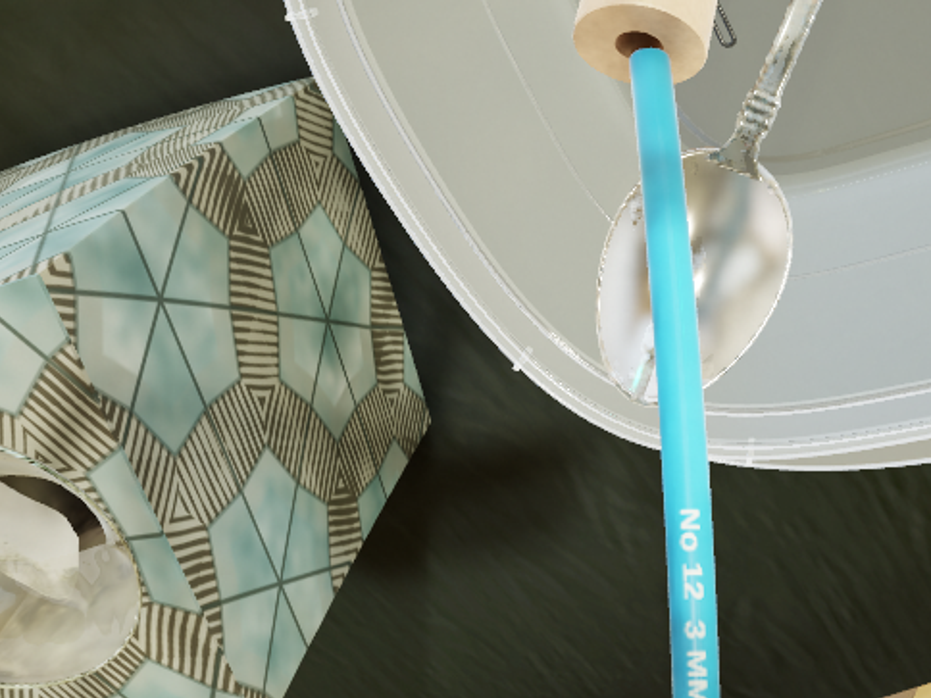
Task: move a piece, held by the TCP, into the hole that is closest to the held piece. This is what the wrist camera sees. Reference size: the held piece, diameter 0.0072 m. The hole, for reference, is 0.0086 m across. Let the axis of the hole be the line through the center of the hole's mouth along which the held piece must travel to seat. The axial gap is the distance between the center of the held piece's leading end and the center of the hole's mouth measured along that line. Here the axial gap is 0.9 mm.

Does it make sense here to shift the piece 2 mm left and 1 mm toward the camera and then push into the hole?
Not yet. Swing the piece's back end 13° left, pivoting on its leading end. Then make that move, and guide it straight in.
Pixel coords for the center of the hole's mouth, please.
[639, 46]
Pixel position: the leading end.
[649, 56]
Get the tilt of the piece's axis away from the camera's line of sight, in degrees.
52°
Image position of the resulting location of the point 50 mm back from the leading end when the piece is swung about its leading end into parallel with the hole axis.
[600, 281]
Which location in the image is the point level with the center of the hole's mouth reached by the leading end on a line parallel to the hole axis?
[649, 53]
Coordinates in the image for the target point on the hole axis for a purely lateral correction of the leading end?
[638, 49]
